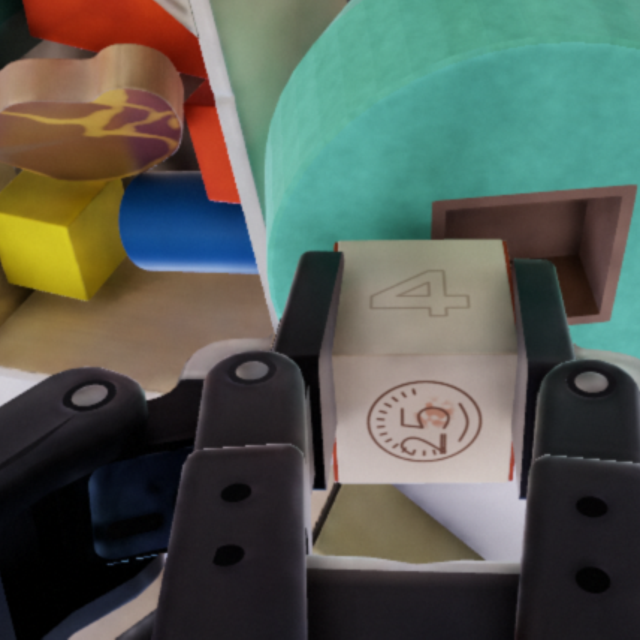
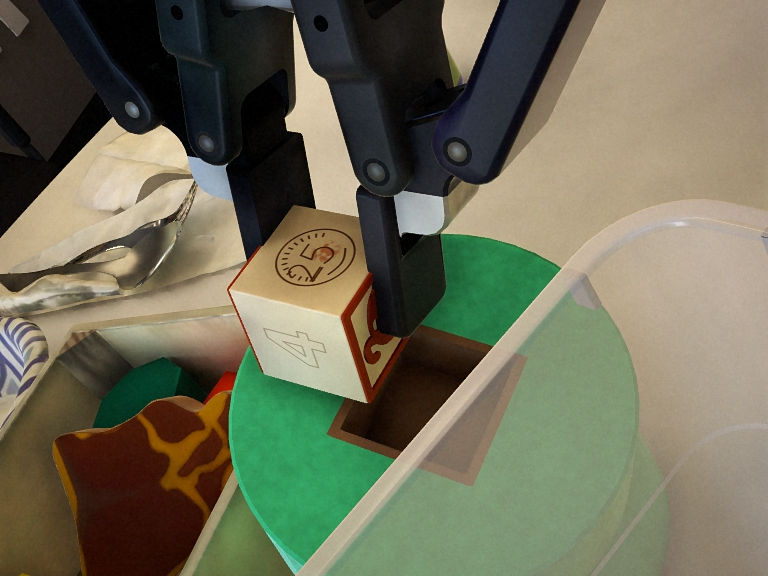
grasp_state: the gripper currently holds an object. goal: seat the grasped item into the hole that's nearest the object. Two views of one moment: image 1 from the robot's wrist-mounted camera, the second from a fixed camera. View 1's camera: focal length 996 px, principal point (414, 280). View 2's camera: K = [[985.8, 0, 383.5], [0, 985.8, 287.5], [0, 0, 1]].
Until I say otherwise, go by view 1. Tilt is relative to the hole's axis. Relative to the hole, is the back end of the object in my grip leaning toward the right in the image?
No

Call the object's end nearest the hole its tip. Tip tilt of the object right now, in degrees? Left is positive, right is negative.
-5°

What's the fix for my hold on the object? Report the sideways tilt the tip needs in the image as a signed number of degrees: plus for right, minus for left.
-5°

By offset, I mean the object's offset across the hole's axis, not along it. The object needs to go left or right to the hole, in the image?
Right

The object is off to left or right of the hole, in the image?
Left

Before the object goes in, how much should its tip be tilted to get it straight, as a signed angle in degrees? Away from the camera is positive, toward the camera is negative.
-9°

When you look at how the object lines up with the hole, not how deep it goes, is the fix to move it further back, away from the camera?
Yes
